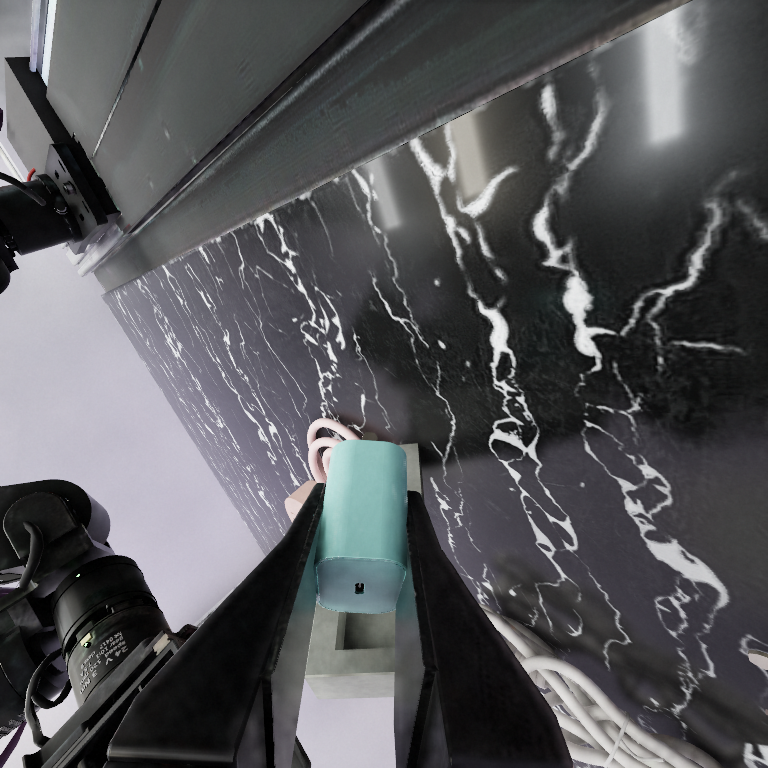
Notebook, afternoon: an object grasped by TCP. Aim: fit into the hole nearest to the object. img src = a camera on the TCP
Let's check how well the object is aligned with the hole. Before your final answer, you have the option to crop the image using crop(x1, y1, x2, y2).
crop(250, 400, 580, 730)
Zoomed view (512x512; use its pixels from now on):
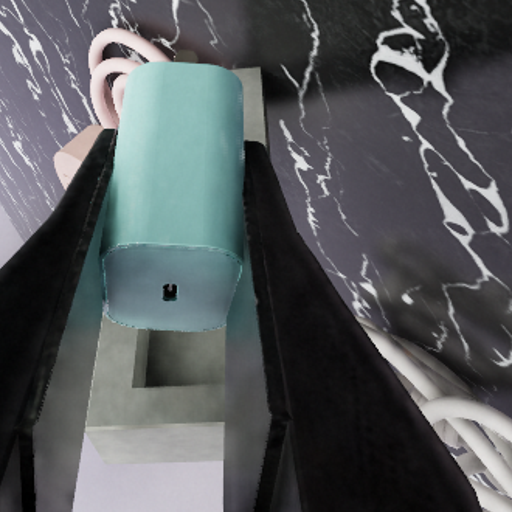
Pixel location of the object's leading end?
(173, 238)
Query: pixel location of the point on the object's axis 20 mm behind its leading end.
(176, 197)
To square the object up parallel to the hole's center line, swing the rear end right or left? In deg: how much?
9° left
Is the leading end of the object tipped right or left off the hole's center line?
left
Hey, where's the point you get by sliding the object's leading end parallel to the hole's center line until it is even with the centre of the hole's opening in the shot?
(191, 299)
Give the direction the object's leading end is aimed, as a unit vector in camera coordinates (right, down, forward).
[-0.08, 0.74, 0.67]
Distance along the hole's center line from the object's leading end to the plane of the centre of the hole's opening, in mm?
28.9 mm
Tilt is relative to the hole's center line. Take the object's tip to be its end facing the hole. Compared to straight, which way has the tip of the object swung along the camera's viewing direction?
Away from the camera
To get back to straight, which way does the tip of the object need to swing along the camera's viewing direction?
Toward the camera
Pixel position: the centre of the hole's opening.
(191, 299)
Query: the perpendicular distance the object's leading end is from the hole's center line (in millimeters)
0.0
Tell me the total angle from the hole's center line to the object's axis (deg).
15
